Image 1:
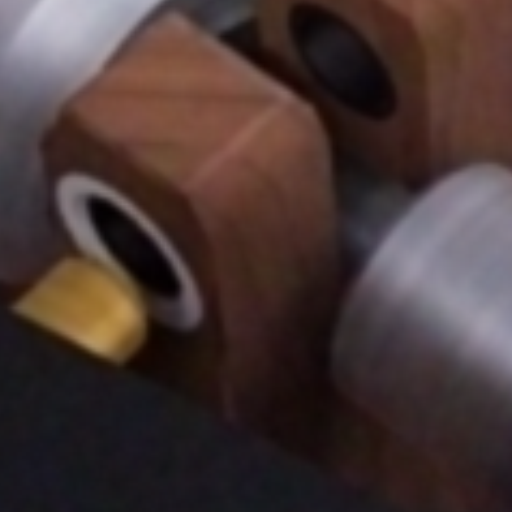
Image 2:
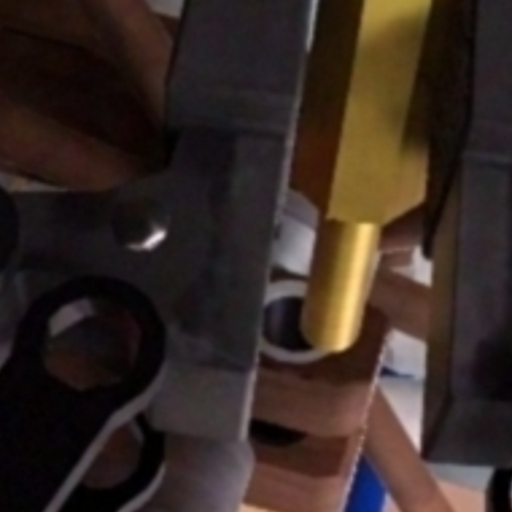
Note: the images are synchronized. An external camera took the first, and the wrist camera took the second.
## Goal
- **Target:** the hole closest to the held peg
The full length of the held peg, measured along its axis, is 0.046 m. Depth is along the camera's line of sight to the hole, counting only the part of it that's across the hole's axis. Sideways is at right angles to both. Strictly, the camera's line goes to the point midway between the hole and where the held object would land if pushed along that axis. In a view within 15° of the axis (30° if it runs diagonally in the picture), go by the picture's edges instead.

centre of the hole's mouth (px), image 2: (294, 321)
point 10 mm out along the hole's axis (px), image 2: (304, 245)
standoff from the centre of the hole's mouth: 3.2 mm
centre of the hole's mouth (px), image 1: (130, 251)
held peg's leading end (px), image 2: (328, 333)
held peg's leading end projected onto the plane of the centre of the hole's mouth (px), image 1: (167, 241)
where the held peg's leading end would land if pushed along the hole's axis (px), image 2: (324, 356)
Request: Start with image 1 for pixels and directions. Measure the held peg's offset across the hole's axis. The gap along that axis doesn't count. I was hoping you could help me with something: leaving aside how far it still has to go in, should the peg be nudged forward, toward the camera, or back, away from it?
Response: back
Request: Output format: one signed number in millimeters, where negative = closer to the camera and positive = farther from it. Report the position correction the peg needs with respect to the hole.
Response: 4.4
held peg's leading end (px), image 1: (117, 288)
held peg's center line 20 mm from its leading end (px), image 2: (358, 174)
